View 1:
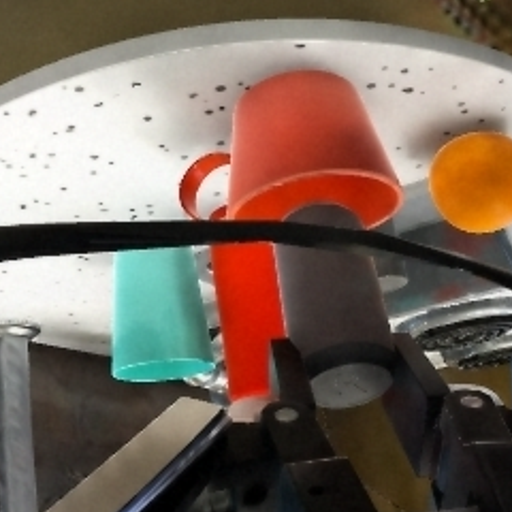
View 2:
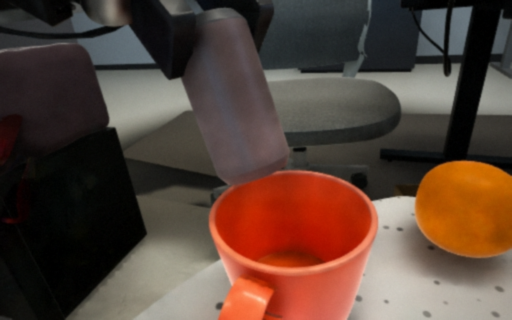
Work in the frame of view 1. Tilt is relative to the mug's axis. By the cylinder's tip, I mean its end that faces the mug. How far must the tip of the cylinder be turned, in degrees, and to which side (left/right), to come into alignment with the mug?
2 degrees, right
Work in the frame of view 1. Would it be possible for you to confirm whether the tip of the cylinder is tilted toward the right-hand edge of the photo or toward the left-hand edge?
It is tilted toward the left-hand edge.
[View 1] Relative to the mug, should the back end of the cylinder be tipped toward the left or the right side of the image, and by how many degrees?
Toward the left side, 2 degrees
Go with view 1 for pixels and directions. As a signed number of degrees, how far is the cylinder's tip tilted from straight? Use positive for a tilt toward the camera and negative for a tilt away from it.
-21°
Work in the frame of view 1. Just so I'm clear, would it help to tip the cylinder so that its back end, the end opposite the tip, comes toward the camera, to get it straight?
No
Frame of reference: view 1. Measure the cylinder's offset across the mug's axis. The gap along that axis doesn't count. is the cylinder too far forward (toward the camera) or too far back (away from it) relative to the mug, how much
too far forward, 14 mm
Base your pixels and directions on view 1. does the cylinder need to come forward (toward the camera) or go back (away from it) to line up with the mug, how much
back, 14 mm
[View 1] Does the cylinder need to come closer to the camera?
No.
